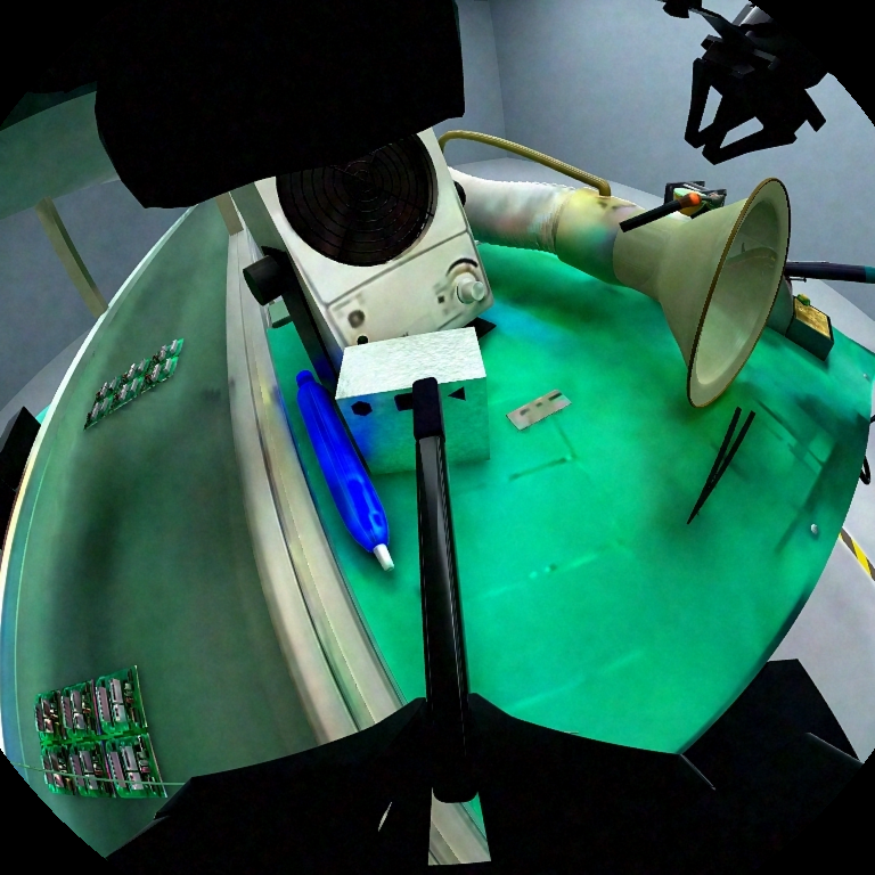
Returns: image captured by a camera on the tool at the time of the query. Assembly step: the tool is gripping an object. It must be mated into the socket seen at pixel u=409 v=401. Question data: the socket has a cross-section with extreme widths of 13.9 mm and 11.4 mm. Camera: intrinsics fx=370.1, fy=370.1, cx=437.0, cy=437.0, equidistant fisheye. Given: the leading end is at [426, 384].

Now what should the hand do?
Swing the object's tail end 3 degrees away from the viewer, pivoting on its leading end. Turn it 5 degrees clockwise, as seen from its tail end. Shift the object 8.9 mm to the left and 18.7 mm away from the viewer. Then slide it straight in.

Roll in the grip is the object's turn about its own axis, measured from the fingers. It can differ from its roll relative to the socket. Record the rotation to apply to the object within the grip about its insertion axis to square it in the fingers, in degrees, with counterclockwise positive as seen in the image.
-9°

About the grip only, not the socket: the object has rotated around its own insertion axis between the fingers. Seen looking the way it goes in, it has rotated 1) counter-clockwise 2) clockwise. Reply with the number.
1
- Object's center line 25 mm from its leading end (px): [428, 419]
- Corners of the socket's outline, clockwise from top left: [394, 395], [420, 392], [423, 406], [399, 410]
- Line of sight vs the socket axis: 45 degrees
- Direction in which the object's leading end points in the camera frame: [-0.06, -0.73, 0.68]
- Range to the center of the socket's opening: 20.3 cm
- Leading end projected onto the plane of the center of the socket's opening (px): [425, 374]
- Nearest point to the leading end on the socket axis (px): [409, 411]
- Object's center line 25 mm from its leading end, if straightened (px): [428, 421]
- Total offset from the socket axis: 20.8 mm
